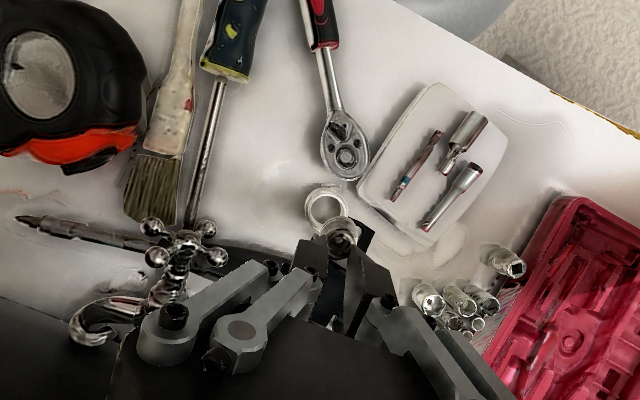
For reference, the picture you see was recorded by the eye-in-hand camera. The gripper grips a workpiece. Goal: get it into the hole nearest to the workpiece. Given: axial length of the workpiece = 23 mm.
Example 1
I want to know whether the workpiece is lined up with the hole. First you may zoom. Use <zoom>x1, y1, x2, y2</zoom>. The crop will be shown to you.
<zoom>280, 180, 380, 280</zoom>
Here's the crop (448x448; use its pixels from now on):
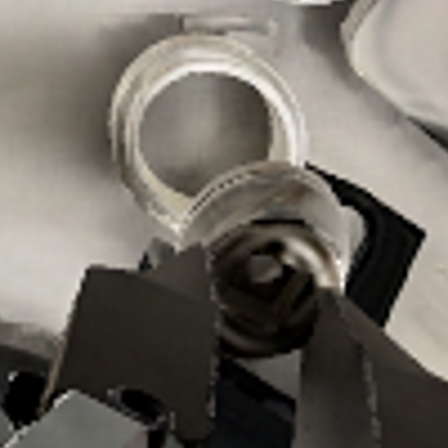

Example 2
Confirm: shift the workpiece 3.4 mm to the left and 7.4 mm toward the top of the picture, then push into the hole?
No. Tilt the workpiece's back end 5° to the right, pivoting on its leading end. Then make that move, and slide it straight in.

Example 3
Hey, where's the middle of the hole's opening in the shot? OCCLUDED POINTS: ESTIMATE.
(211, 148)

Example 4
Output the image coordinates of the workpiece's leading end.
(259, 234)

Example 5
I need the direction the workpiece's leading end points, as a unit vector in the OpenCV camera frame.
[0.00, -0.13, 0.99]

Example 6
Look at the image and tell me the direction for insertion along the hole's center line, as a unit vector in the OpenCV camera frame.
[-0.08, -0.10, 0.99]

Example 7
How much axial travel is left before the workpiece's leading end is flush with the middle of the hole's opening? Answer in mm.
Hard to tell from nearly end-on: about 9 to 33 mm. A look from the side would settle it.

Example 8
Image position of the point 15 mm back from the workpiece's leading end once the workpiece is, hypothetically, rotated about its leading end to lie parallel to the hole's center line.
(276, 259)

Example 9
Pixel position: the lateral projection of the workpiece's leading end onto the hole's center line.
(231, 175)

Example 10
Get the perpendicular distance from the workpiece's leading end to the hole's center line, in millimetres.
8.1
